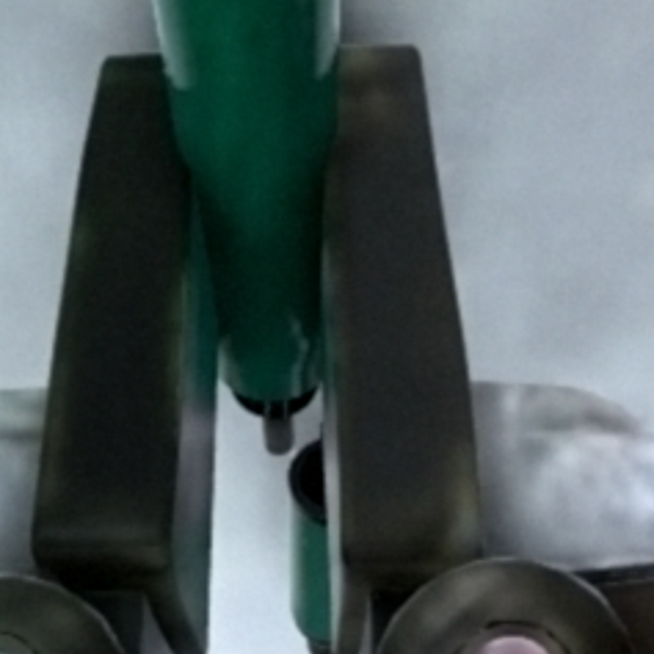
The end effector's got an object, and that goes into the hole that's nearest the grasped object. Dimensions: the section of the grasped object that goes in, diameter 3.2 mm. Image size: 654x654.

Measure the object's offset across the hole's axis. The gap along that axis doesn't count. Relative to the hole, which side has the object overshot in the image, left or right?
Left
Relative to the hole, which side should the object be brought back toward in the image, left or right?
Right
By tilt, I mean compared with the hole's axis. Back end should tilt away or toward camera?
away
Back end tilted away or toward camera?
toward
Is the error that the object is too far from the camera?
No
